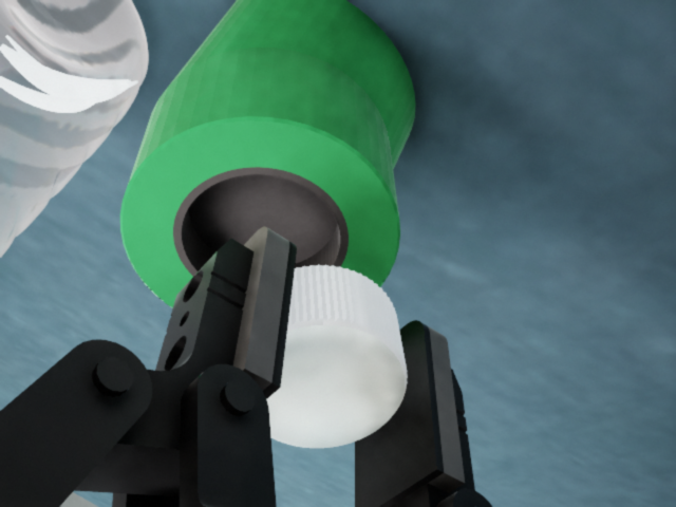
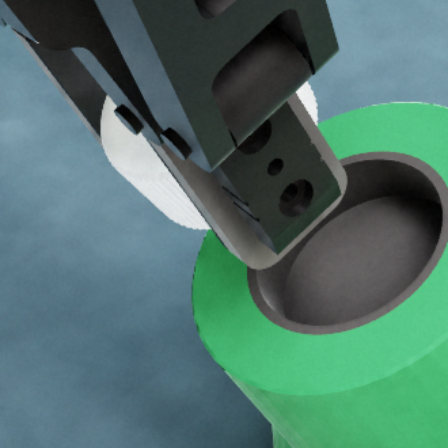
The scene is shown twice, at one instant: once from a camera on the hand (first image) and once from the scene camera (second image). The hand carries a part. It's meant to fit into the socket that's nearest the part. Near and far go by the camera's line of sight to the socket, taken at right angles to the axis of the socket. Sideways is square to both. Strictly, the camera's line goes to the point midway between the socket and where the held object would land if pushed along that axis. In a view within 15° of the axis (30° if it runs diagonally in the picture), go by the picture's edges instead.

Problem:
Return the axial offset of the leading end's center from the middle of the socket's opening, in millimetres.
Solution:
21.9 mm
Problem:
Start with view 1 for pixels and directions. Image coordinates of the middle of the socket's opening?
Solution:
(261,240)
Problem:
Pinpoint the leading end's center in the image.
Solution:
(317,330)
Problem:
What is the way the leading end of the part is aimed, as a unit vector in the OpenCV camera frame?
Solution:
[-0.07, -0.55, 0.83]
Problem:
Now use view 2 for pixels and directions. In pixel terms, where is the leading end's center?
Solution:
(233,146)
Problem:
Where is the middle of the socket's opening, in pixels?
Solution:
(346,240)
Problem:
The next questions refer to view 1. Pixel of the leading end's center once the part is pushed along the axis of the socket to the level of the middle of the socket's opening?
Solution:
(317,260)
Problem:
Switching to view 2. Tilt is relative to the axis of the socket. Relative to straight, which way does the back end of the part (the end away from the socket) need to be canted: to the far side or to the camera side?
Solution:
Far side
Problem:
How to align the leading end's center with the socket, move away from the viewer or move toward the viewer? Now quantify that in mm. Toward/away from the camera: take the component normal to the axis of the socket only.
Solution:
toward, 12.5 mm
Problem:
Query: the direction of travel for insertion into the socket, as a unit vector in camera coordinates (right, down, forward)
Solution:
[0.53, 0.56, 0.64]
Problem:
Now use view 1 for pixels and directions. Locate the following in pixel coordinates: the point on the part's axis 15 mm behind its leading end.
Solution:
(321,381)
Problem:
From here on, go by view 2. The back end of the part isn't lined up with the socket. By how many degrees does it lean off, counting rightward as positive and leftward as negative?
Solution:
-6°
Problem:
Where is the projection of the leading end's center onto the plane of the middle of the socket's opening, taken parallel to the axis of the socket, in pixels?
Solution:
(290,220)
